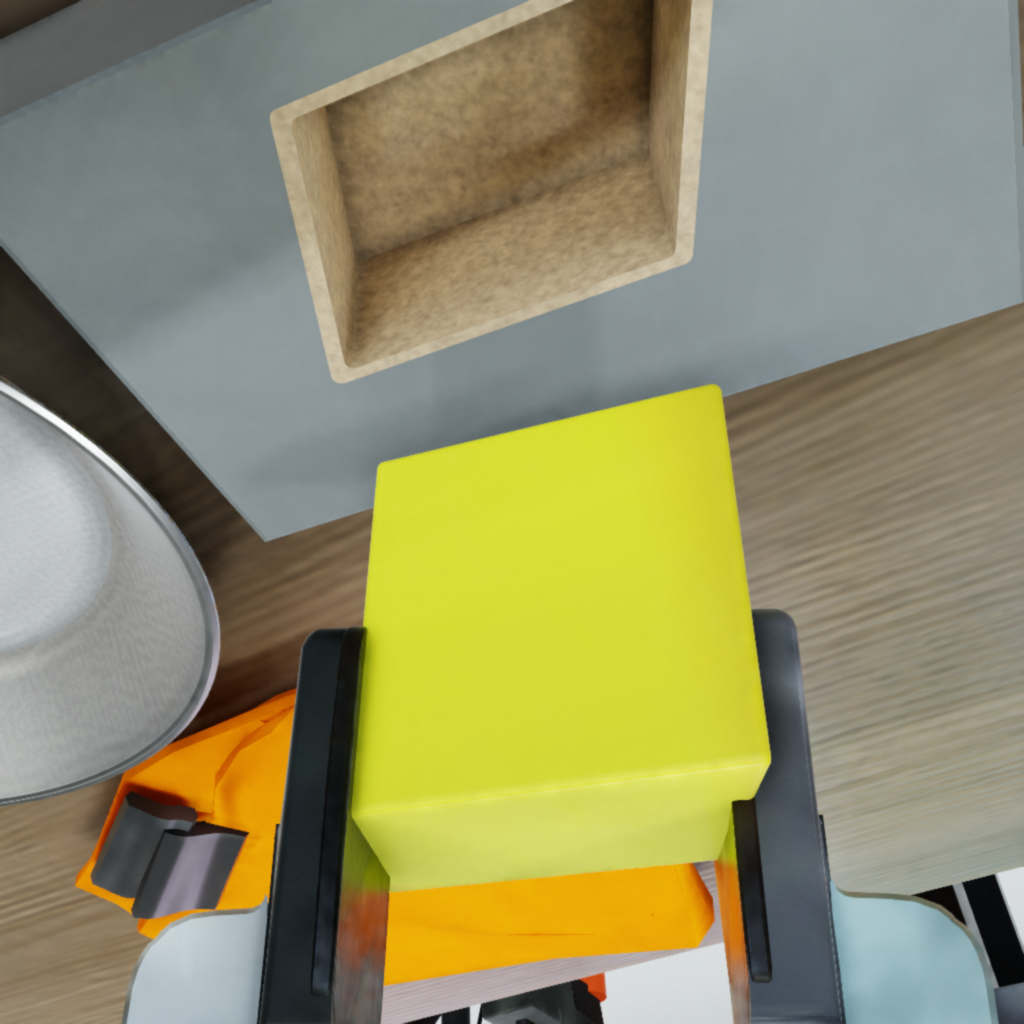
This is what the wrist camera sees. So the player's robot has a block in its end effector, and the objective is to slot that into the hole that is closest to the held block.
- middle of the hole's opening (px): (494, 192)
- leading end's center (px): (541, 496)
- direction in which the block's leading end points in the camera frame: [0.00, -0.83, 0.55]
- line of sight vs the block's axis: 56°
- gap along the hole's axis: 21 mm
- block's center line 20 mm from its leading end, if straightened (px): (554, 635)
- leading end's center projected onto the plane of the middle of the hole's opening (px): (530, 379)

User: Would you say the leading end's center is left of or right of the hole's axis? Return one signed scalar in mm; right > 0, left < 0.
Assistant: +2

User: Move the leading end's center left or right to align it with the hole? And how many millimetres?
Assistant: 2 mm left

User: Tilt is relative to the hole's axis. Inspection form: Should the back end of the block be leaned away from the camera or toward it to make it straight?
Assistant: The back end should be leaned 9° toward the camera.

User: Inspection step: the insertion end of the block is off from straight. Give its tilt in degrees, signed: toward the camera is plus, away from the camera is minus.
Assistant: 9°

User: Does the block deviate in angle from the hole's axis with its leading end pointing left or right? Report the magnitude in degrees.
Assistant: 4° right

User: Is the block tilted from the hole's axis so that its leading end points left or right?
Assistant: right

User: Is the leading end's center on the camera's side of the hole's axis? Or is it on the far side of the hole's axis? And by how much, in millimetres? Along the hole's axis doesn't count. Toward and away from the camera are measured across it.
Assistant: 28 mm to the far side

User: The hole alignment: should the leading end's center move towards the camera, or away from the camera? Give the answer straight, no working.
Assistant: towards
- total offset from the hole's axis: 28 mm
